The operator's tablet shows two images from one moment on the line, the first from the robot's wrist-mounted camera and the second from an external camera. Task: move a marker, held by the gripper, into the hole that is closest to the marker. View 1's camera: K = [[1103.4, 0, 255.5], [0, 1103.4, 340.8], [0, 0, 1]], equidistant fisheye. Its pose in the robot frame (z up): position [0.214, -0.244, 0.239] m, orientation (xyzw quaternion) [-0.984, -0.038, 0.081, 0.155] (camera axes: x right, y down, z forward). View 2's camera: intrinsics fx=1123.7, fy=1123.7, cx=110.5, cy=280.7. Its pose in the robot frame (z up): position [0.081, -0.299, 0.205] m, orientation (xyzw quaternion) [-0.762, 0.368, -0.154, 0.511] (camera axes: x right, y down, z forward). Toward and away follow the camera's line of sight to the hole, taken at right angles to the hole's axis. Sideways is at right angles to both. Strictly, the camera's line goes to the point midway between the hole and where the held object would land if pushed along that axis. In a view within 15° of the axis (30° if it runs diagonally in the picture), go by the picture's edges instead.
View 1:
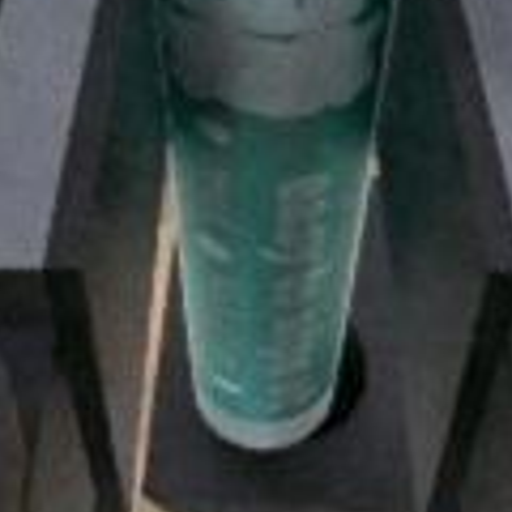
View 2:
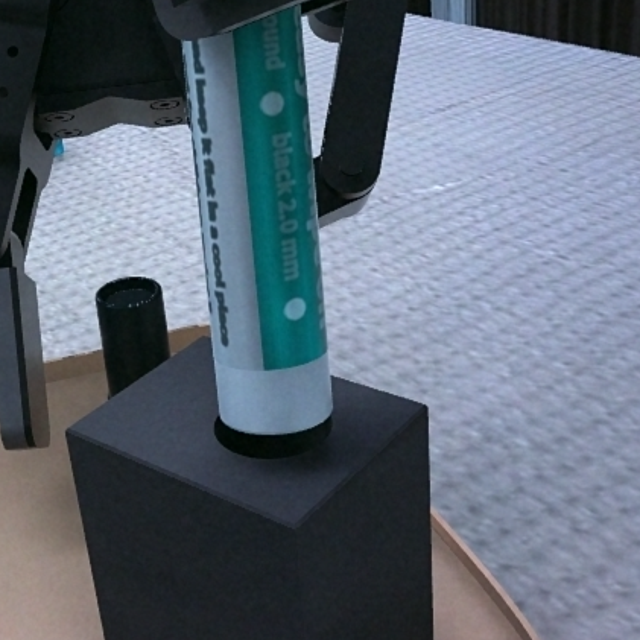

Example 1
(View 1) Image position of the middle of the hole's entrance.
(295, 371)
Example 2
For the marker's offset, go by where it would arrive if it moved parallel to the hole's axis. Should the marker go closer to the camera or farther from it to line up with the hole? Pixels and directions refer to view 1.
Farther
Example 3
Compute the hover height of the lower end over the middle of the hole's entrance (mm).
4.9
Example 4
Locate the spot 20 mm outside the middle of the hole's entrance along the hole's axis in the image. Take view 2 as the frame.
(261, 309)
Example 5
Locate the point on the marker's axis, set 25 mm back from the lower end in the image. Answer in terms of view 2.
(261, 250)
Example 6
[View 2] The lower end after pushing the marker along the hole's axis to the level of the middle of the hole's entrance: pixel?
(278, 440)
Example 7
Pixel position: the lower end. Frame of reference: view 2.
(276, 413)
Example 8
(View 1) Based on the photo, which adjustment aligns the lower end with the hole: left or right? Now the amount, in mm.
4.2 mm right
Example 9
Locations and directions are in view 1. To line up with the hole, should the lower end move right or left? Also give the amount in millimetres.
4.2 mm right
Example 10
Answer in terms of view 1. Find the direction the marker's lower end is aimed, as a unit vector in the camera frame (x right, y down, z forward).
[0.00, 0.41, 0.91]
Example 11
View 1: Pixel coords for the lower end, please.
(264, 385)
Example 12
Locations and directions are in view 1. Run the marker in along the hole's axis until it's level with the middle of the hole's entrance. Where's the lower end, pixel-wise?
(269, 395)
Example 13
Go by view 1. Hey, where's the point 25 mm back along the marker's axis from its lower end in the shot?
(266, 292)
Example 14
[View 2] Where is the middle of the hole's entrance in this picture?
(272, 424)
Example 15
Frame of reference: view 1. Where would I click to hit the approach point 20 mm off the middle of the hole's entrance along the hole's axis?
(274, 318)
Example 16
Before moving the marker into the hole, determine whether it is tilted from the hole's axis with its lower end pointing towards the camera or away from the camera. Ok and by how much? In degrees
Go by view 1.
2 deg towards
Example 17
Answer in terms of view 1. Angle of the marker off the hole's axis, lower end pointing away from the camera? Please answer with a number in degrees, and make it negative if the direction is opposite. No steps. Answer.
-2
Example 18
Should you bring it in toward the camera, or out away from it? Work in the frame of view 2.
Out away from it
